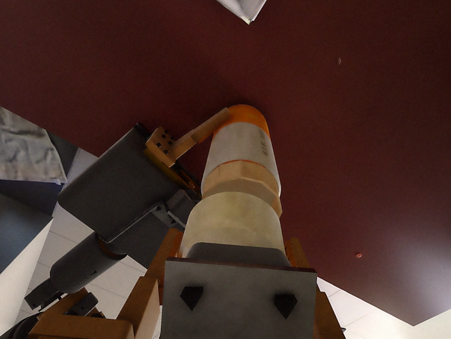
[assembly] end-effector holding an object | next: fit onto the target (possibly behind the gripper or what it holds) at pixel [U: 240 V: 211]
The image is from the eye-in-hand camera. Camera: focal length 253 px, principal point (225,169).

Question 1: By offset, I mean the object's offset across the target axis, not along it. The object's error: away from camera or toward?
Away from the camera.

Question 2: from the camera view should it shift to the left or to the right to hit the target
to the right
